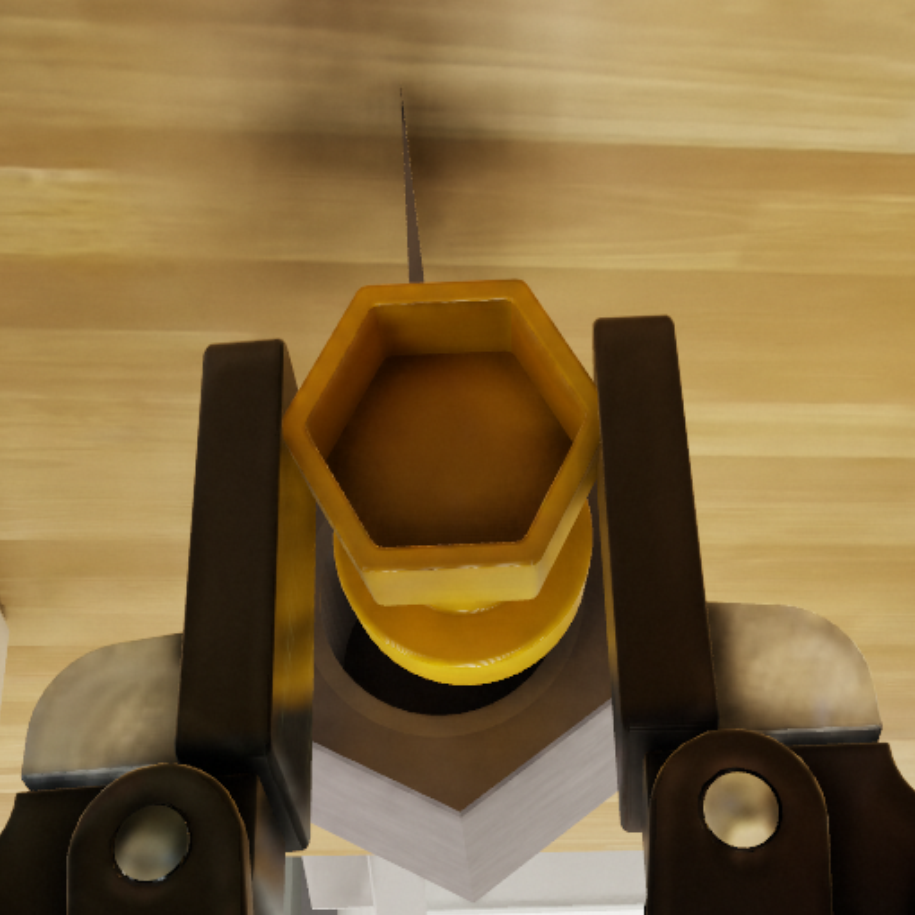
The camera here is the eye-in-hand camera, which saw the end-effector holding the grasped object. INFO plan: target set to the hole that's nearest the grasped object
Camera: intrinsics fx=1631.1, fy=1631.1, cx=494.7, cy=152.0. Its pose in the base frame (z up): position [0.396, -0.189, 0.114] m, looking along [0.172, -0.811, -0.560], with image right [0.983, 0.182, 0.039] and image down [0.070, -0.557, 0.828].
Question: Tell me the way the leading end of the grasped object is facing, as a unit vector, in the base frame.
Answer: [0.20, -0.97, -0.17]

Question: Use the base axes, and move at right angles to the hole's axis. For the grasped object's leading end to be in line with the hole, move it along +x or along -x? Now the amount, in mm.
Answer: -x, 3 mm

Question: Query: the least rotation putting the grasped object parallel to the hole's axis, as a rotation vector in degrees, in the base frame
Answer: [-10, -2, 0]

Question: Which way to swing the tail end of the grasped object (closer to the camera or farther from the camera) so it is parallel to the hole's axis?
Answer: farther

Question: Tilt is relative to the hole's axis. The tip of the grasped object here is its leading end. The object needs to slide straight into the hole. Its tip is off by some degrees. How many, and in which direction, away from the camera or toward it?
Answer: 10 degrees, away from the camera.

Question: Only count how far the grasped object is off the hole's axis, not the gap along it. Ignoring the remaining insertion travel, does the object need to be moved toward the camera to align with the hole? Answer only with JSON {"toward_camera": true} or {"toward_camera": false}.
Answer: {"toward_camera": true}

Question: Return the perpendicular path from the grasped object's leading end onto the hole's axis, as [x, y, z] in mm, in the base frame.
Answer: [-3.2, -0.6, 1.8]
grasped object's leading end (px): (466,560)
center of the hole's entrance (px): (441,590)
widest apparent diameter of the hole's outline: 246 px
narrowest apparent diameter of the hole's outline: 237 px
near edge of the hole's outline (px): (454,714)
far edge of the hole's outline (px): (429,476)
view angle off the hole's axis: 19°
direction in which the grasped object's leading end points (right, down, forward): [0.01, 0.41, 0.91]
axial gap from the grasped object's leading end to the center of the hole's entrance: 5 mm
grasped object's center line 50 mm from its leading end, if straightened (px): (450,375)
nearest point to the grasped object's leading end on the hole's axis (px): (440,576)
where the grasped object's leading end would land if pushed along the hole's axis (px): (468,574)
